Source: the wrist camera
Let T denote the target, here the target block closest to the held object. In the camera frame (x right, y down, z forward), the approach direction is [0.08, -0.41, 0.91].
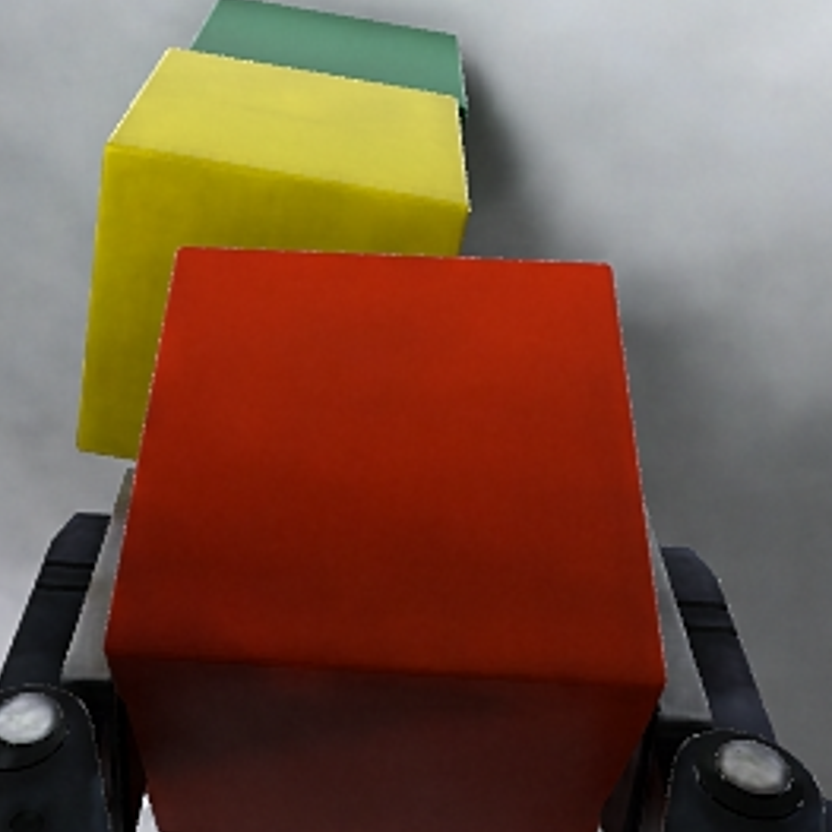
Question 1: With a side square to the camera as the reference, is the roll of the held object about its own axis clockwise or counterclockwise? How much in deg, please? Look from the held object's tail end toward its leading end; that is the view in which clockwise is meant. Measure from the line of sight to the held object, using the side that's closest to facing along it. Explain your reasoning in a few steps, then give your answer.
Across its leading end, its midline runs from (193, 372) to (581, 390)
Square to the camera, that would run from (193, 374) to (581, 389)
So it's rolled about 1° clockwise
=> Clockwise, 1°
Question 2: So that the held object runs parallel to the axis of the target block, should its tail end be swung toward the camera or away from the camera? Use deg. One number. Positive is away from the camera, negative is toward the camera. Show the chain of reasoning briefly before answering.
Leading end at (385, 381)
30 mm back along its center line: (378, 599)
If it were straight, that would be at (380, 525)
The difference has a component of 86.7 px away from the camera
At about 7.46 px/mm, that's 86.7 / 7.46 = 11.6 mm
Its tail end leans asin(11.6 / 30) = 23° that way, so its leading end points toward the camera
=> -23
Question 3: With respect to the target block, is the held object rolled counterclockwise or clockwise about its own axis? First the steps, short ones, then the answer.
Across its leading end, its midline runs from (193, 372) to (581, 390)
Matched to the target block, that would run from (193, 356) to (575, 406)
So it's rolled about 8° counterclockwise
=> Counterclockwise
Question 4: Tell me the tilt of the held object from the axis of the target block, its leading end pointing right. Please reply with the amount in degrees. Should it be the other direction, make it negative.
-3
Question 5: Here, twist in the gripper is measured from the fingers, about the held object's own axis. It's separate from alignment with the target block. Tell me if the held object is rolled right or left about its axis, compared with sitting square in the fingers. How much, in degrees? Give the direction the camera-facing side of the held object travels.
Left, 1°
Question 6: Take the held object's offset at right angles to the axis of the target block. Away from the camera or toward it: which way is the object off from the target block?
toward
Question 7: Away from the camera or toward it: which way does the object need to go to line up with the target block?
away
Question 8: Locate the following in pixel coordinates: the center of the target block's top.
(261, 337)
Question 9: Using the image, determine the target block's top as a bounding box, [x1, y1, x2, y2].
[72, 142, 473, 512]
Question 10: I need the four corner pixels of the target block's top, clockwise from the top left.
(101, 142), (473, 206), (402, 512), (72, 453)
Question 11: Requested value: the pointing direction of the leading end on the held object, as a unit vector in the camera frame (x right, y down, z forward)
[0.07, -0.73, 0.68]
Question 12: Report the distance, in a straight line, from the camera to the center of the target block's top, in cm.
17.6 cm
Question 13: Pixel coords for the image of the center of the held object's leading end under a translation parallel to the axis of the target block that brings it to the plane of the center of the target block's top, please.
(387, 328)
